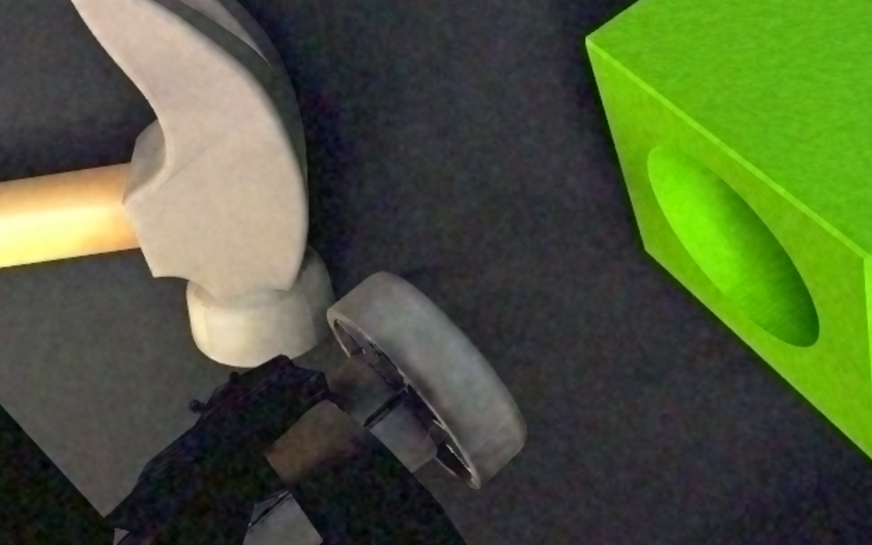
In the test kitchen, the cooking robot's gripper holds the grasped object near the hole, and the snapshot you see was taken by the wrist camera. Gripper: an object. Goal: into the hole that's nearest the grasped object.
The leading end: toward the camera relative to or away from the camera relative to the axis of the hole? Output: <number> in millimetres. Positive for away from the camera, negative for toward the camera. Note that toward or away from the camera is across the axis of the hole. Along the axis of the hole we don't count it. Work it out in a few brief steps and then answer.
Leading end at (452, 353), hole at (728, 246)
Gap along the axis ≈ 40.9 mm
Pushed straight in, it lands at (682, 190)
Its miss has a component of 0.6 px away from the camera
Scale that way ≈ 2.21 px/mm
Offset = 0.6 / 2.21 = 0.3 mm
Final answer: 0.3
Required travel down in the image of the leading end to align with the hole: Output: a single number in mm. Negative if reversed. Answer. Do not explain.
10.1
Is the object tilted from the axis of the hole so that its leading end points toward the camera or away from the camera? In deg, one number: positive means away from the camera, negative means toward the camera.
7
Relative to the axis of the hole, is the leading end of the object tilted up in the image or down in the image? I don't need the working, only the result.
up
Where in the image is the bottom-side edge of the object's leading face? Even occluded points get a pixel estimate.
(529, 440)
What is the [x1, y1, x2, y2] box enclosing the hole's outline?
[647, 146, 819, 346]
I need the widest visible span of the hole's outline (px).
252 px
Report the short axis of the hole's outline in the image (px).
78 px
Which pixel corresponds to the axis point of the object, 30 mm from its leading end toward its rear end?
(291, 493)
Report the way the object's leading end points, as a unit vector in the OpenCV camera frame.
[0.76, -0.61, 0.20]
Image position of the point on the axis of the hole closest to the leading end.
(495, 412)
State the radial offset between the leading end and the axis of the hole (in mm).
10.1 mm
